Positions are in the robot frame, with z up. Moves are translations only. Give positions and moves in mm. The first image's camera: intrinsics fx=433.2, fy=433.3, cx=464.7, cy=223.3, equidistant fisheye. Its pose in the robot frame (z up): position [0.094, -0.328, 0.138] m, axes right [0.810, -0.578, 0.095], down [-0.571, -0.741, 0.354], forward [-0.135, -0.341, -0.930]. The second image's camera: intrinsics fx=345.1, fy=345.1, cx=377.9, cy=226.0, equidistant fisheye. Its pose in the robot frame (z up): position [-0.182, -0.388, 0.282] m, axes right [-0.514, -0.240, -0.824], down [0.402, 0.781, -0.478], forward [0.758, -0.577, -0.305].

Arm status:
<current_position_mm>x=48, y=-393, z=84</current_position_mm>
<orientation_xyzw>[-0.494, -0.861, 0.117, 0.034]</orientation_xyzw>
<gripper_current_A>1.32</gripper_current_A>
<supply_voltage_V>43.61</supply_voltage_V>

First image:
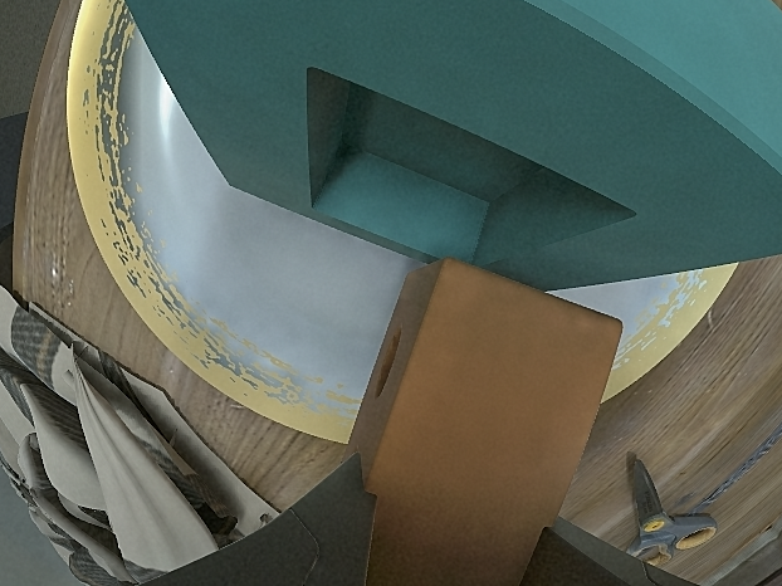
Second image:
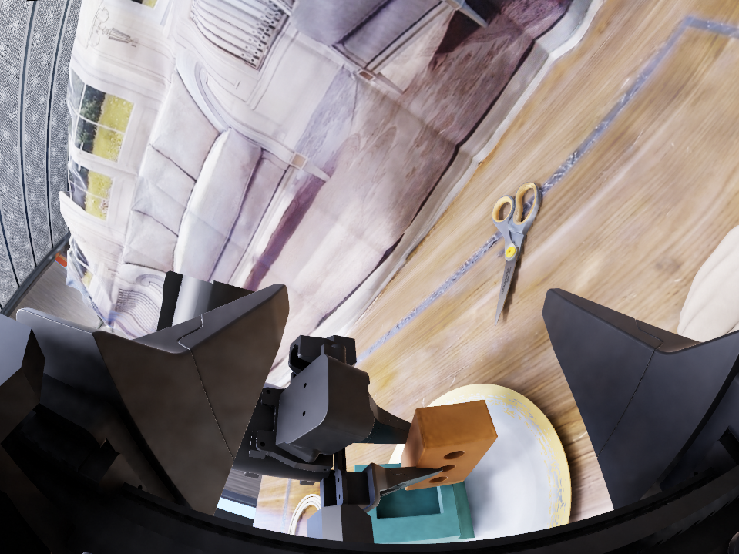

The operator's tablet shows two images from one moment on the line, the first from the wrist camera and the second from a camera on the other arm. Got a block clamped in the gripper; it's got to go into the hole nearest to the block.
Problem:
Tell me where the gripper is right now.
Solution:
x=48, y=-393, z=84

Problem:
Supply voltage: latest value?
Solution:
43.61 V

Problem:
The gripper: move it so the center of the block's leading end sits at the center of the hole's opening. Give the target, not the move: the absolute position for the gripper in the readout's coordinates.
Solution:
x=50, y=-364, z=100
